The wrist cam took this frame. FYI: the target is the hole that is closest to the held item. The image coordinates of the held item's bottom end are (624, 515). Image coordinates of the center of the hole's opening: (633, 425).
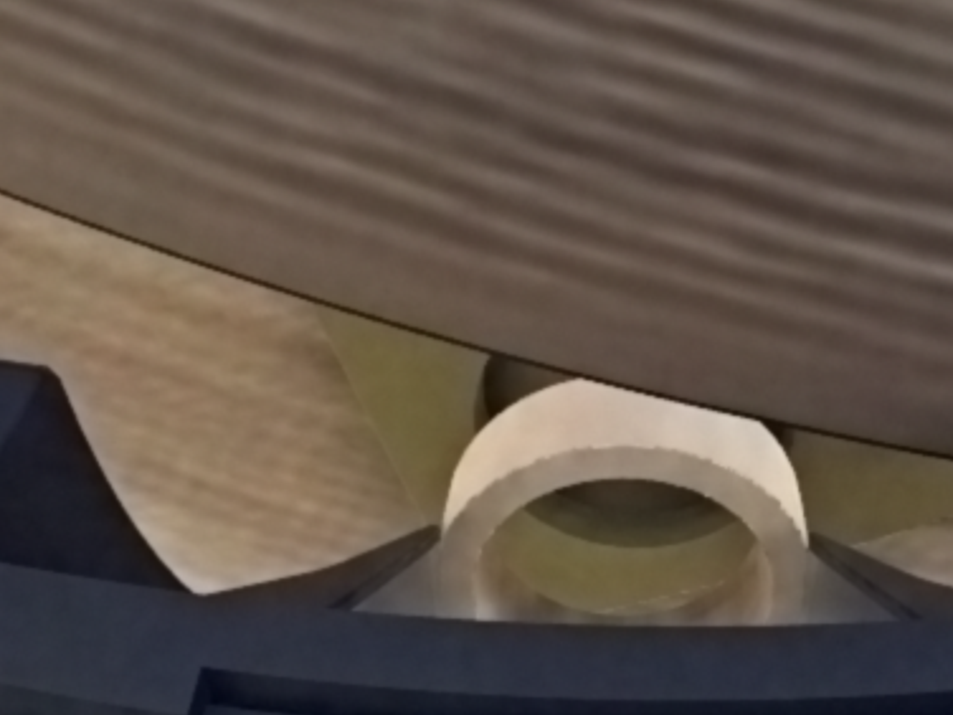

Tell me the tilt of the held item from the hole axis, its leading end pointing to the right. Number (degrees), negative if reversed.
-3
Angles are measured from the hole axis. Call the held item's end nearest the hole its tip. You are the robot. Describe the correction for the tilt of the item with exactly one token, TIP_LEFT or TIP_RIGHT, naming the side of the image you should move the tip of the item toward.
TIP_RIGHT
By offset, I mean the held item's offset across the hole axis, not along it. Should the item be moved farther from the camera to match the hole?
Yes
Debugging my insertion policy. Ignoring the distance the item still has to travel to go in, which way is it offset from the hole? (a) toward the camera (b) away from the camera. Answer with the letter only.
a
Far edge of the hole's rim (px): (619, 547)
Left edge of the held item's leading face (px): (448, 500)
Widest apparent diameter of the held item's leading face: 350 px
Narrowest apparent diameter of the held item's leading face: 266 px
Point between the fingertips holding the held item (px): (612, 561)
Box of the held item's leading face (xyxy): [449, 373, 799, 638]
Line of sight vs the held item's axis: 37 degrees
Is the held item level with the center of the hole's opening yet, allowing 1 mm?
No
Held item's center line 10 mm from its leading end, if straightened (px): (618, 566)
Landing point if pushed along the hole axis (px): (640, 369)
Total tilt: 3 degrees
